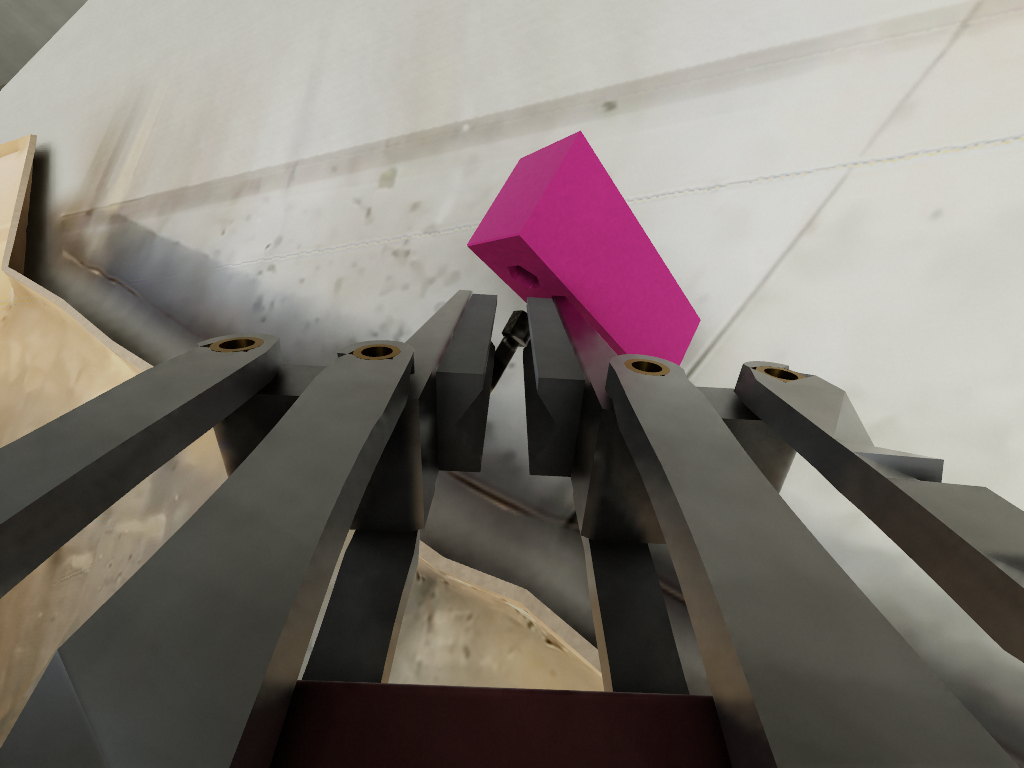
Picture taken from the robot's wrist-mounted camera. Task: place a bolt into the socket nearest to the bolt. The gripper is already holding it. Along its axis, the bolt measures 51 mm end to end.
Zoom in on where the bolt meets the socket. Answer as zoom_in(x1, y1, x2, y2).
zoom_in(440, 220, 620, 400)
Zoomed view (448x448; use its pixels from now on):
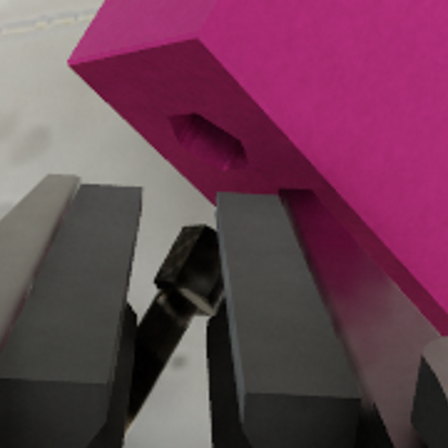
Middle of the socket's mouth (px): [209, 142]
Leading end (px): [214, 242]
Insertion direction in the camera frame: [0.47, -0.86, 0.18]
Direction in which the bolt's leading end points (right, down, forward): [0.46, -0.86, 0.23]
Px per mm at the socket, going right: 7.7
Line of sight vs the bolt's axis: 67 deg
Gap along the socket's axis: 12 mm
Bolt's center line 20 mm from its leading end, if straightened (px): [138, 377]
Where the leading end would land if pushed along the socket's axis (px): [258, 164]
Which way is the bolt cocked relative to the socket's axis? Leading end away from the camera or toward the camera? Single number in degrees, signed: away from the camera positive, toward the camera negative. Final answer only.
+3
